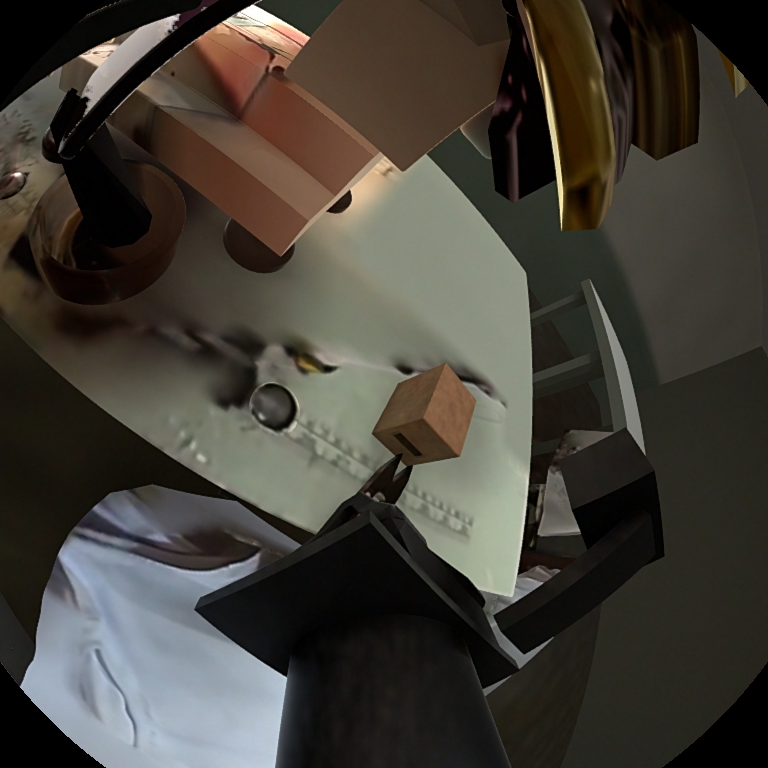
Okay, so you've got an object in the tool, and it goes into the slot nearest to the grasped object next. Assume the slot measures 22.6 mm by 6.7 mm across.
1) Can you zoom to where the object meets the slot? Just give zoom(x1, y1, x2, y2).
zoom(330, 380, 470, 520)
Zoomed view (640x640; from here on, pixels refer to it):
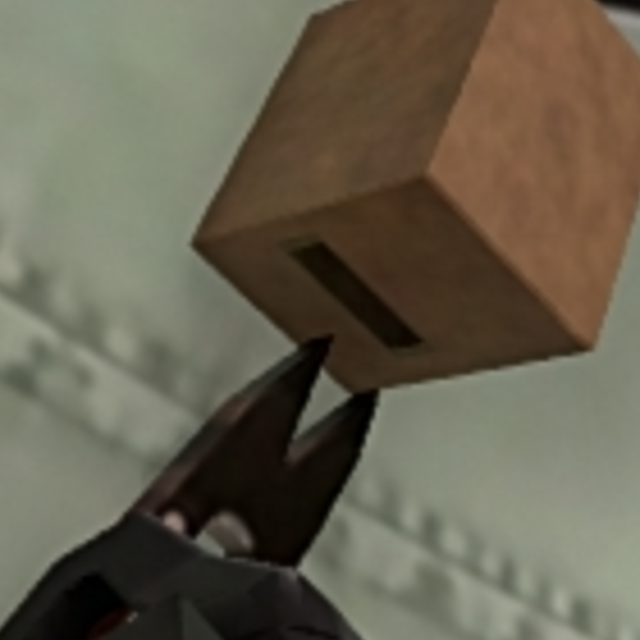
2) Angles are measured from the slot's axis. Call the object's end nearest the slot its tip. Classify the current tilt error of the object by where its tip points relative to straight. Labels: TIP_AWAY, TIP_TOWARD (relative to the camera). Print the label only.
TIP_AWAY
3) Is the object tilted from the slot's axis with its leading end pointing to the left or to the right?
right
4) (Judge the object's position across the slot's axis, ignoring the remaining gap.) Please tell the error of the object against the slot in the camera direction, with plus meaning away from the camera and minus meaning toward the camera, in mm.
+12.7 mm
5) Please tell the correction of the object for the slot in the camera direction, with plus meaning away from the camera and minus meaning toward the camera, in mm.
-12.7 mm
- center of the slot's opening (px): [357, 298]
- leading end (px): [347, 363]
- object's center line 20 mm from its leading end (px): [272, 463]
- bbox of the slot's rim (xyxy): [287, 241, 425, 350]
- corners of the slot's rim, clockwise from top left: [287, 251], [322, 241], [425, 343], [390, 350]
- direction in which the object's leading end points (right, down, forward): [0.54, -0.55, 0.64]
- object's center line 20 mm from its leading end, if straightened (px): [295, 480]
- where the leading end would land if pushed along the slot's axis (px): [353, 347]
